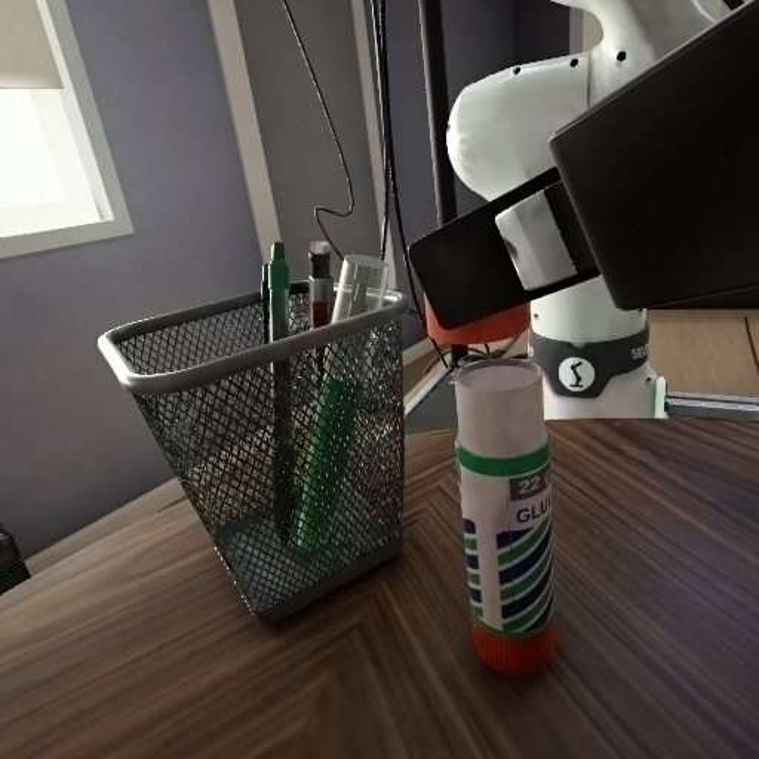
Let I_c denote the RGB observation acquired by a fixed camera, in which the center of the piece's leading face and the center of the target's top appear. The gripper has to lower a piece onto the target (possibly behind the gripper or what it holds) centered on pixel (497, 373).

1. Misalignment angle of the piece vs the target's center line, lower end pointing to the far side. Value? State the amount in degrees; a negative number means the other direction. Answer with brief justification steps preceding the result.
Lower end at (478, 328)
10 mm back along its center line: (475, 291)
If it were straight, that would be at (475, 291)
The difference has a component of 0.0 px to the far side
At about 0.88 px/mm, that's 0.0 / 0.88 = 0.0 mm
Its rear end leans asin(0.0 / 10) = 0° that way
So: 0
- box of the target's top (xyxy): [454, 358, 542, 390]
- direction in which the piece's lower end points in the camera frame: [0.14, 0.92, 0.36]
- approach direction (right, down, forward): [0.14, 0.92, 0.36]
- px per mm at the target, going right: 3.8
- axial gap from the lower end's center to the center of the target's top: 12.9 mm
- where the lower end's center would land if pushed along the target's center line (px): (481, 374)
